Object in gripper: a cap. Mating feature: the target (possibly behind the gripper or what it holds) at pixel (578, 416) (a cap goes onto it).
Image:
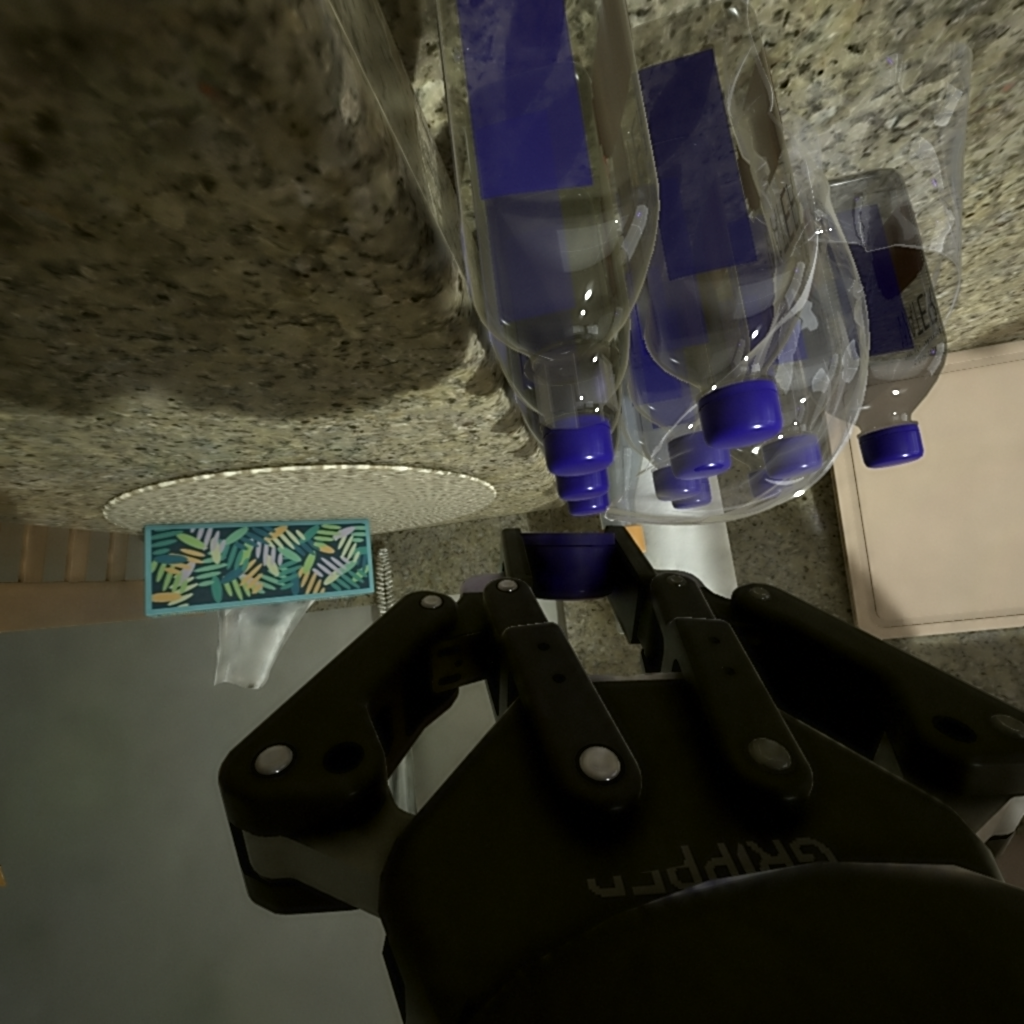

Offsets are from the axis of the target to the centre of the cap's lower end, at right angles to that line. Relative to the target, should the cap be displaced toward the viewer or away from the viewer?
Toward the viewer
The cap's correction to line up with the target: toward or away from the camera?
Toward
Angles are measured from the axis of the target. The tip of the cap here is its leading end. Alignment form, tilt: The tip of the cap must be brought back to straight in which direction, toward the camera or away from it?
The tip must be brought back 5° away from the camera.
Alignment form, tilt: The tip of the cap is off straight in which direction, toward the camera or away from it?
The tip is off straight by 5° toward the camera.
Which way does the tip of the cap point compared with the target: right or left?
Right
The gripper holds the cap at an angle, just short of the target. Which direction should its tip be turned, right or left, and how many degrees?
Left, 7 degrees
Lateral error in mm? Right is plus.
-9 mm
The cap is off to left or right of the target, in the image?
Left
